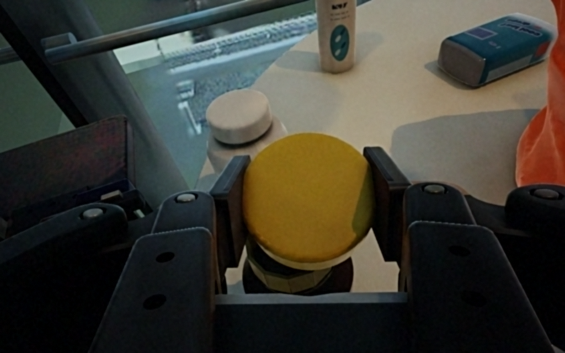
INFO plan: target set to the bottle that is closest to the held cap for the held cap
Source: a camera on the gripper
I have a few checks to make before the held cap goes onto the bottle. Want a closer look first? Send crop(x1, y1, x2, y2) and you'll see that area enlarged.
crop(230, 93, 490, 353)
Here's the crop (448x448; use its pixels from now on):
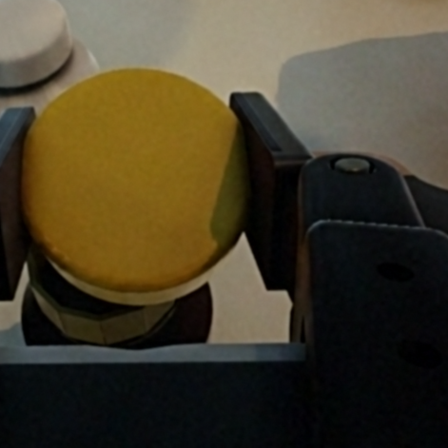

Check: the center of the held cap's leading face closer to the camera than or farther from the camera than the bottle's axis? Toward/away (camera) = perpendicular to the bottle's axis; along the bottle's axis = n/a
closer

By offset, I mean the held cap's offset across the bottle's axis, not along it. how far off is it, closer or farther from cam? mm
closer, 4 mm

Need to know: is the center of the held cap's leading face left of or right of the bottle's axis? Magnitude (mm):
right, 9 mm

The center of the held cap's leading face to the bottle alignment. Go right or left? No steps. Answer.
left

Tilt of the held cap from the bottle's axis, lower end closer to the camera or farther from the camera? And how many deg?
farther, 18°

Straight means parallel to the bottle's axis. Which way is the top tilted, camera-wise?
Toward the camera.

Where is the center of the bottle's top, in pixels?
(100, 246)

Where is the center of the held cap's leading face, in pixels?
(135, 197)

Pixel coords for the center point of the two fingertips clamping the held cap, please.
(132, 145)

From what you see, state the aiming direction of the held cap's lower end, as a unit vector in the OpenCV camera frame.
[0.09, 0.41, 0.91]

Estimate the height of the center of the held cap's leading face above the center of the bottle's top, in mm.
22 mm

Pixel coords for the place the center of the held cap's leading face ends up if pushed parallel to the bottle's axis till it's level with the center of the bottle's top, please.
(143, 254)
